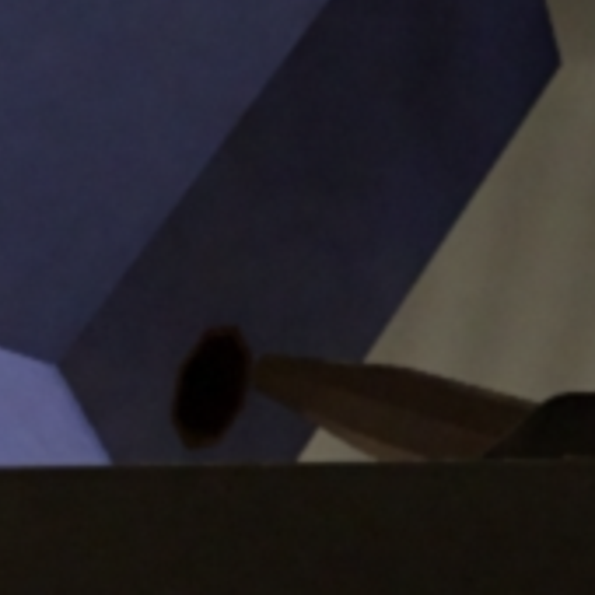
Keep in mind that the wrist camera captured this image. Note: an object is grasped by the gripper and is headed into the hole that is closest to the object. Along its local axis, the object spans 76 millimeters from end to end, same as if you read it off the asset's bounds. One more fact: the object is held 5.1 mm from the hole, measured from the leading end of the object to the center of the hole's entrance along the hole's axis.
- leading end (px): (261, 371)
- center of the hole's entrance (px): (212, 387)
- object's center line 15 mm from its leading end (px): (420, 422)
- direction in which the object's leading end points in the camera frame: [-0.80, -0.27, 0.54]
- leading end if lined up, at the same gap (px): (266, 405)
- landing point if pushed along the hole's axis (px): (206, 354)
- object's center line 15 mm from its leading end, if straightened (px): (432, 424)
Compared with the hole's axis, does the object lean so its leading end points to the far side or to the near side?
far side
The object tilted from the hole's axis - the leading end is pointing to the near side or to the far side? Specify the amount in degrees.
far side, 6 degrees
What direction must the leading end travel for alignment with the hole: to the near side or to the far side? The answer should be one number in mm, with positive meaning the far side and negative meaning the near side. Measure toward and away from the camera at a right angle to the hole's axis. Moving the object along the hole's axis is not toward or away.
2.1
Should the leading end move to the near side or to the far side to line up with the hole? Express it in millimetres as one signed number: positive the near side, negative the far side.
-2.1
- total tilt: 6 degrees
